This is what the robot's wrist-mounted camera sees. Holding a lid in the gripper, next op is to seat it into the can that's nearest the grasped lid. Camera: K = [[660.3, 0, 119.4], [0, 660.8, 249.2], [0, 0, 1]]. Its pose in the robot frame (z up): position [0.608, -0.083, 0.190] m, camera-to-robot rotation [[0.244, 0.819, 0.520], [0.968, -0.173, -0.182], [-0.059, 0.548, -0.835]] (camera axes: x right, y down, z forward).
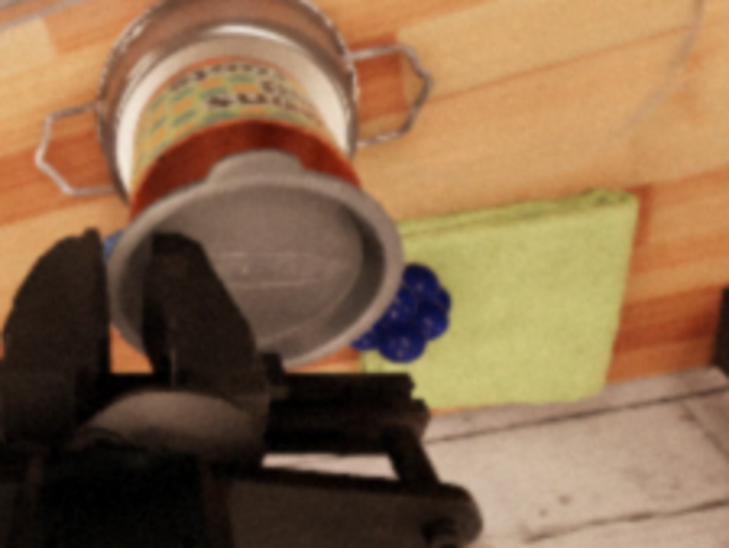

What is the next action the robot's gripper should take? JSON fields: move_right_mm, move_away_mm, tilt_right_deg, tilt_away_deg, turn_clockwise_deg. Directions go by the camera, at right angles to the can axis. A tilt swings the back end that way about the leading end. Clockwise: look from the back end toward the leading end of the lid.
{"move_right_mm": 1.5, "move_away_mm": 6.8, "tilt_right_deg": -1, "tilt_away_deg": -11, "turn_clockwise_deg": 0}
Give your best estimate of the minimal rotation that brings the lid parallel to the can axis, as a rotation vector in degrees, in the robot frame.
[1, -11, 0]
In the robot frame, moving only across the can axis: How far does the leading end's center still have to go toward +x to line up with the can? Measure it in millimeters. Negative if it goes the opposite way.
6.8
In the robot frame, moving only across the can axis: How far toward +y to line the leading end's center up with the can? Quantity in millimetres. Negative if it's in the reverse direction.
1.5
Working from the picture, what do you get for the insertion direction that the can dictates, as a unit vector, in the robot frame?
[0.00, 0.00, -1.00]
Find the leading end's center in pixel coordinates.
(245, 269)
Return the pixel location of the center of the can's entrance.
(244, 228)
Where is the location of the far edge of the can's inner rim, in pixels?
(259, 315)
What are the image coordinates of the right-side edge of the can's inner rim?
(362, 207)
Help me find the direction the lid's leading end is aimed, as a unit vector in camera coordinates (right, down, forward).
[-0.01, -0.69, 0.72]
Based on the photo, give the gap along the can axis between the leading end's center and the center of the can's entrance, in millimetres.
28.3
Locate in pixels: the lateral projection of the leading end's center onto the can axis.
(256, 291)
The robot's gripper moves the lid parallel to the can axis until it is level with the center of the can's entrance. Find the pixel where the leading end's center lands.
(234, 208)
